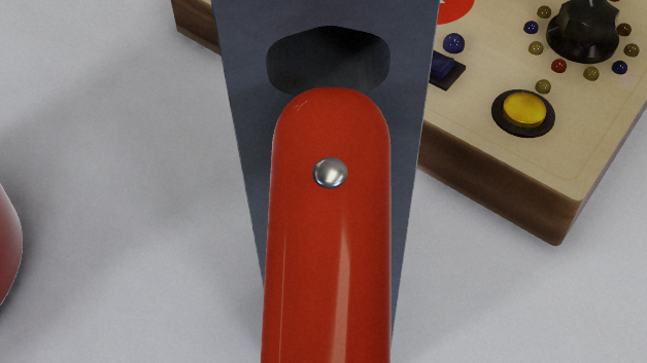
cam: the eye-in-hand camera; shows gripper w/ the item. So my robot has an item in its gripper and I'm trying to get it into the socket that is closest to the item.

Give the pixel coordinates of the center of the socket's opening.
(328, 64)
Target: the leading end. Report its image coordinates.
(332, 92)
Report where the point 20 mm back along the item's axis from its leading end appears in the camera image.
(329, 209)
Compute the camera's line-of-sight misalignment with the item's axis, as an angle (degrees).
56.3 deg
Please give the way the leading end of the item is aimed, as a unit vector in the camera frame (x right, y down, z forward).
[0.04, -0.87, 0.49]
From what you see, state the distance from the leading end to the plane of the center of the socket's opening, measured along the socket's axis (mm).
6.7 mm
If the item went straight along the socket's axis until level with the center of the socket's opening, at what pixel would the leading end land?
(330, 62)
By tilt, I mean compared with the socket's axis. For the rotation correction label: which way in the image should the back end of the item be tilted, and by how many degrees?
Right, 4.8°
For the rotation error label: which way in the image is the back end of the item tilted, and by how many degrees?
Left, 4.8°
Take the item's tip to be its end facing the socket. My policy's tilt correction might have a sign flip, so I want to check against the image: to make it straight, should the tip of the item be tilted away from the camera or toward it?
The tip should be tilted away from the camera.
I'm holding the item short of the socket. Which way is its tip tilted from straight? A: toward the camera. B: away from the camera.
A
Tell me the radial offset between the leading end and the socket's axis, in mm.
0.6 mm
